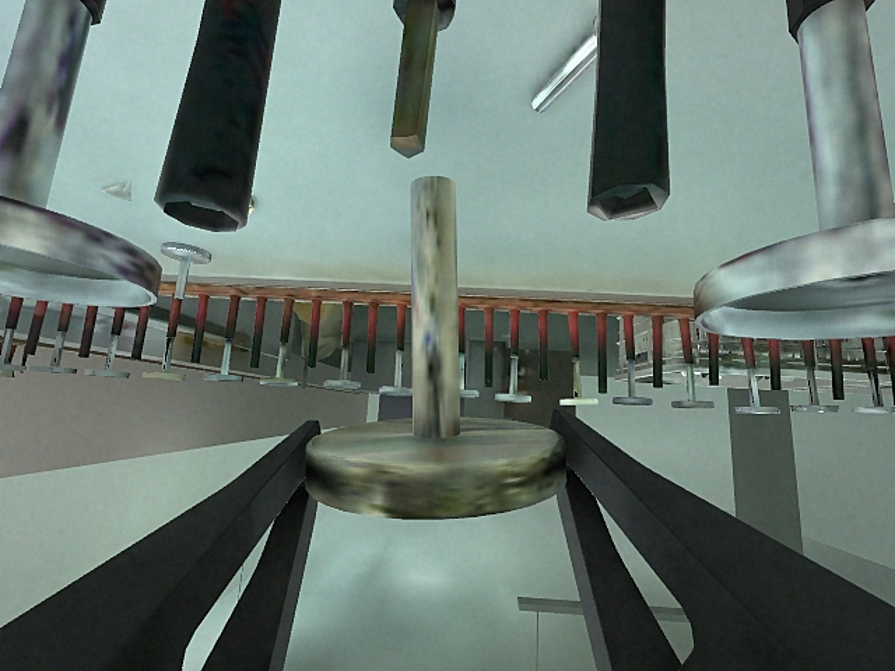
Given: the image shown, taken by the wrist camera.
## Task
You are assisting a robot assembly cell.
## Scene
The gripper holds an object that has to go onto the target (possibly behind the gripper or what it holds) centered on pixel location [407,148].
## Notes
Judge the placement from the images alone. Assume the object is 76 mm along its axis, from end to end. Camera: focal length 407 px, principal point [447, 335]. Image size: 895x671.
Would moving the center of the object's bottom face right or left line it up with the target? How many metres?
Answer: 0.007 m left
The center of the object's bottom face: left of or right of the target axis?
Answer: Right
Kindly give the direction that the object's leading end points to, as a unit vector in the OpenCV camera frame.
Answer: [-0.02, -1.00, 0.06]
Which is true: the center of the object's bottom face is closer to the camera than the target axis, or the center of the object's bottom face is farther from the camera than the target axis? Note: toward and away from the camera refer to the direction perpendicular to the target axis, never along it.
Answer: Farther
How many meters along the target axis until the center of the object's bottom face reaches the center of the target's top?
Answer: 0.001 m
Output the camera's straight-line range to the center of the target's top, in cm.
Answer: 10.7 cm
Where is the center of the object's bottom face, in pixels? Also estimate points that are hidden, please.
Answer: [433, 185]
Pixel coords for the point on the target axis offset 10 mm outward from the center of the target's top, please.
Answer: [404, 186]
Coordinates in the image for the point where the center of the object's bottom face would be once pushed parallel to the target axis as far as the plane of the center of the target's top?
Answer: [433, 182]
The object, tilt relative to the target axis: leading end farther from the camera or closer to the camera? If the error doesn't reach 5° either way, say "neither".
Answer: Closer
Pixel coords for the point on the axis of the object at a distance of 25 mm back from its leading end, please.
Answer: [434, 276]
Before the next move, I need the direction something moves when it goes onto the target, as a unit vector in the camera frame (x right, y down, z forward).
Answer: [0.05, -0.98, 0.18]
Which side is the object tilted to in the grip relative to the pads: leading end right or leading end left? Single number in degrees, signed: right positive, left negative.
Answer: 0
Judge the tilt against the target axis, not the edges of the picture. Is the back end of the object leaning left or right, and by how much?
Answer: Right, 5°
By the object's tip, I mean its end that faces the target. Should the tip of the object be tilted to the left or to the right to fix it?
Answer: The tip should be tilted to the right.
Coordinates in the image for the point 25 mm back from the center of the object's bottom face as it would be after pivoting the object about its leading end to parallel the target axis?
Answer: [427, 273]
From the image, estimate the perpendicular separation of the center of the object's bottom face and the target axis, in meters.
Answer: 0.015
